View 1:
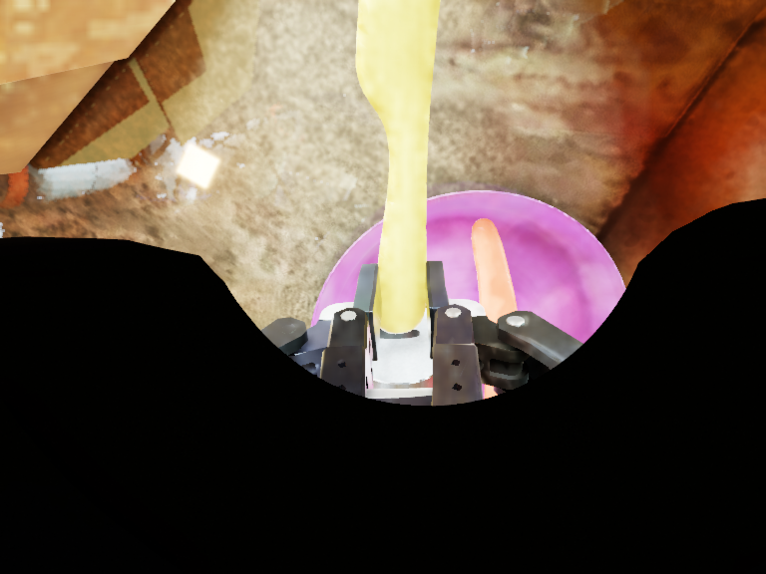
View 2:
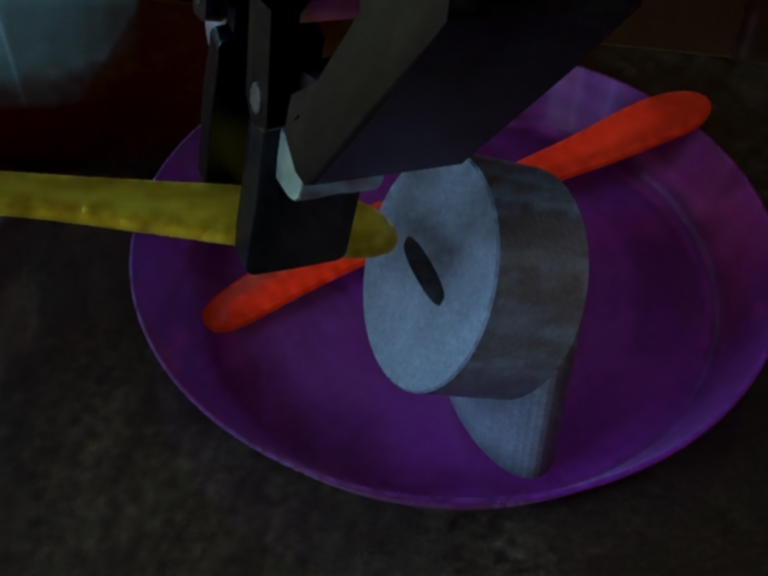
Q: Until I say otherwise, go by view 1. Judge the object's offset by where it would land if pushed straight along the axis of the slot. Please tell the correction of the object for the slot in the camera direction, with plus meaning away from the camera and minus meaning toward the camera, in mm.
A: +9.9 mm
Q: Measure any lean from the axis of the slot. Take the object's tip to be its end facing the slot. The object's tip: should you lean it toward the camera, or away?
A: away
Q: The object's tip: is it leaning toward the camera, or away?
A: toward
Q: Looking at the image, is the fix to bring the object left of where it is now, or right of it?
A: The fix is to bring it left.
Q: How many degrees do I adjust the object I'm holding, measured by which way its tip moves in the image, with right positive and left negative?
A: -4.2°
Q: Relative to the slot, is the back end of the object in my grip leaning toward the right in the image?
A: No
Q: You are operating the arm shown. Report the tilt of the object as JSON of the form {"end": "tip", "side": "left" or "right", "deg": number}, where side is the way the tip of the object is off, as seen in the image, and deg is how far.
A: {"end": "tip", "side": "right", "deg": 4.2}
